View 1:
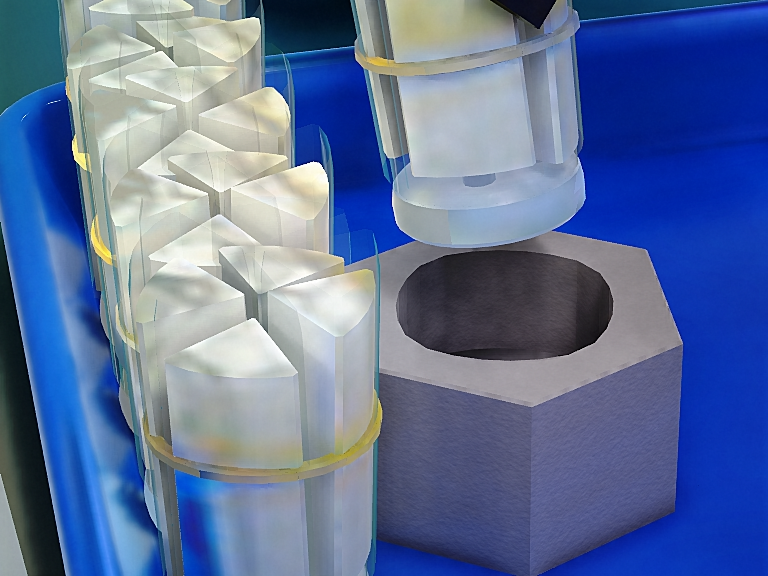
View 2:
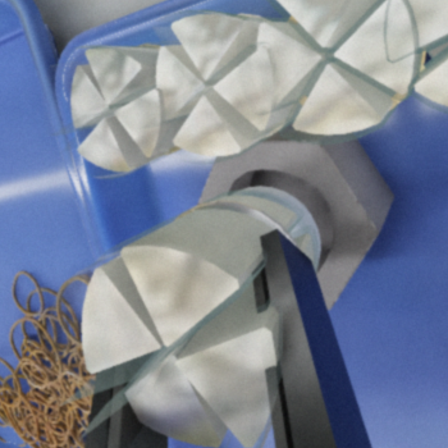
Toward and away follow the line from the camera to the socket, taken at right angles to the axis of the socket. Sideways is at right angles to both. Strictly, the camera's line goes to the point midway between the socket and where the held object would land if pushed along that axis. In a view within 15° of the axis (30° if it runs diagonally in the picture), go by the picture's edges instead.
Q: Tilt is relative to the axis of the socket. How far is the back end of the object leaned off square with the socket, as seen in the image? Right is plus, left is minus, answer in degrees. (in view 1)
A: -7.5°
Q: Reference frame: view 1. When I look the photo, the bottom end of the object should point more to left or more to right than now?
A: left
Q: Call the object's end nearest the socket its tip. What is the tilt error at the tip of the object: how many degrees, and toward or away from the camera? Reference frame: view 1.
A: 7.0° toward the camera
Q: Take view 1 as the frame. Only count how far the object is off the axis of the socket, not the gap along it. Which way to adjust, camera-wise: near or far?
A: Near.
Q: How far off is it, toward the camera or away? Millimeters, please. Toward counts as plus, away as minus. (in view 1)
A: -3 mm
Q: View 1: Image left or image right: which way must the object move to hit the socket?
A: Image right
